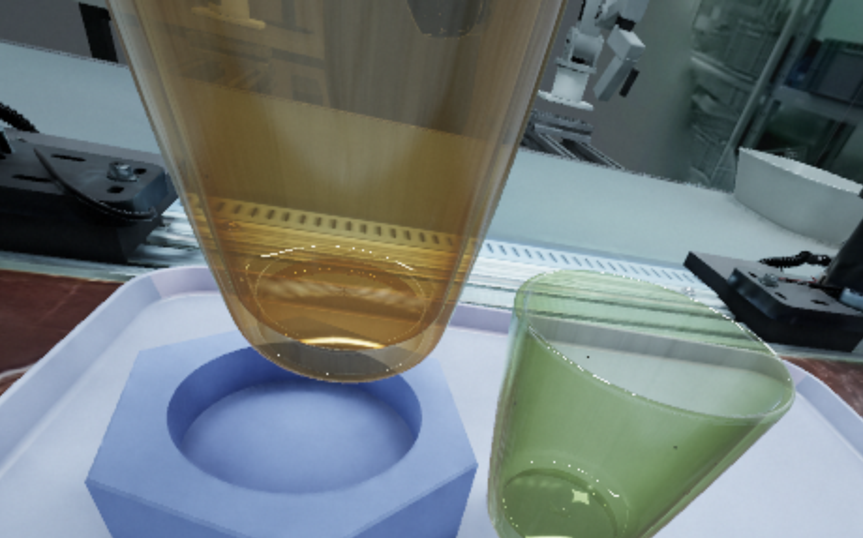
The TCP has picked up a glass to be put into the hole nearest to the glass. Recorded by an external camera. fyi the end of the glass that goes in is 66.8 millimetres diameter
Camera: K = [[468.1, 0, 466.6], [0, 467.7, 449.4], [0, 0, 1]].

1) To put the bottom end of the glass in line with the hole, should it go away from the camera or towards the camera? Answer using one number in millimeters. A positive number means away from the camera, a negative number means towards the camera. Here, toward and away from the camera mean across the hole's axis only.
-23.9
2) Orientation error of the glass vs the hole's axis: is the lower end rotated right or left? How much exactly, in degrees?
right, 1.2 deg
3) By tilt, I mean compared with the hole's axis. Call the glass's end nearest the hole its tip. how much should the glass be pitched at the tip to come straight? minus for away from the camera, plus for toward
+7.5°
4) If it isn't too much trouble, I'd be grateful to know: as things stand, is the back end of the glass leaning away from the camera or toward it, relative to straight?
Toward
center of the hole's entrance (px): [304, 404]
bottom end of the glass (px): [344, 320]
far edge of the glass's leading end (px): [341, 268]
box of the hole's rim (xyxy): [167, 341, 421, 493]
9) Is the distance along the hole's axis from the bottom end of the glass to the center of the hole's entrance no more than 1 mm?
no
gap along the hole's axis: 15.0 mm
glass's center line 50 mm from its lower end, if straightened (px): [348, 132]
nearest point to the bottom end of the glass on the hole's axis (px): [302, 361]
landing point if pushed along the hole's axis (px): [343, 361]
